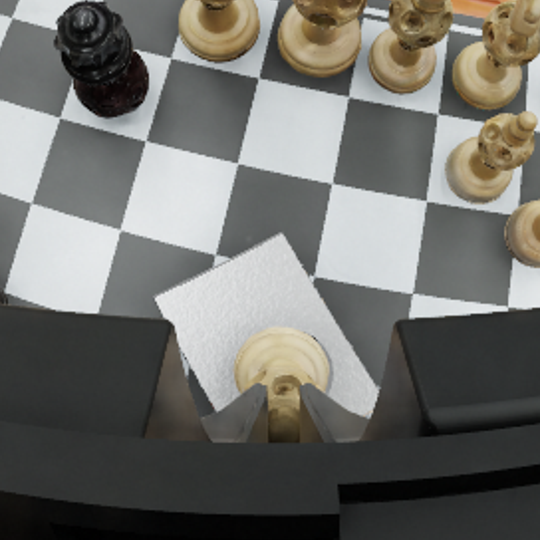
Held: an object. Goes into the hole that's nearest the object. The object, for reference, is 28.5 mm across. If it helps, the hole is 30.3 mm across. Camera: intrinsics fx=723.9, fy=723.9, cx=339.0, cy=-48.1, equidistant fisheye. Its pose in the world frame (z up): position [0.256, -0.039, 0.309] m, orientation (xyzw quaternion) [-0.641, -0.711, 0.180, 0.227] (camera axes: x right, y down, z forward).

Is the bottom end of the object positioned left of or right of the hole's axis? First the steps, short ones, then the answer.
Leading end at (281, 371), hole at (285, 373)
Gap along the axis ≈ 15.2 mm
Pushed straight in, it lands at (280, 371)
Its miss has a component of 5.7 px left
Scale that way ≈ 3.14 px/mm
Offset = 5.7 / 3.14 = 1.8 mm
So: left

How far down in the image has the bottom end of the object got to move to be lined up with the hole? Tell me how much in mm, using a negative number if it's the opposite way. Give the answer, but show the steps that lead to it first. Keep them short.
Leading end at (281, 371), hole at (285, 373)
Gap along the axis ≈ 15.2 mm
Pushed straight in, it lands at (280, 371)
Its miss has a component of 2.1 px up in the image
Scale that way ≈ 2.97 px/mm
Offset = 2.1 / 2.97 = 0.7 mm
So: 0.7

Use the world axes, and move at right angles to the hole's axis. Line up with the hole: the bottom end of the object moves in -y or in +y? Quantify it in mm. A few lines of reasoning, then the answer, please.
Move right ≈ 1.8 mm, along [-0.08, 1.00, 0.00]
Move down in the image ≈ 0.7 mm, along [1.00, 0.08, 0.00]
y: 1.8 × 1.0 + 0.7 × 0.08 = 1.9 mm
So: 1.9 mm +y

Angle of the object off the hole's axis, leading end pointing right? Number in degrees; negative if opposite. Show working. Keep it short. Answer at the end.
Leading end at (281, 371)
50 mm back along its center line: (283, 413)
If it were straight, that would be at (284, 371)
The difference has a component of 0.7 px left
At about 4.3 px/mm, that's 0.7 / 4.3 = 0.2 mm
Its back end leans asin(0.2 / 50) = 0° that way
So: 0

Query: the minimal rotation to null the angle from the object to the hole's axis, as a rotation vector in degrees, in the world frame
[1, -12, 0]

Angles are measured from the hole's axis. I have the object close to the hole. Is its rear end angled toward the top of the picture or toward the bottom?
Bottom

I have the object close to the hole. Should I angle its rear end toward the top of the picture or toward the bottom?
Top

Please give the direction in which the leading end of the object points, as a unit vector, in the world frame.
[-0.21, -0.01, -0.98]

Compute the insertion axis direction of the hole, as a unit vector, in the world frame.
[0.00, 0.00, -1.00]

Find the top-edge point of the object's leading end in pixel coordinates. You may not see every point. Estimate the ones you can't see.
(281, 326)

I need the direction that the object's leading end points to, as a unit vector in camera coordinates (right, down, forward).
[-0.09, 0.36, 0.93]

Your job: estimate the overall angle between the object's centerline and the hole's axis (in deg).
12
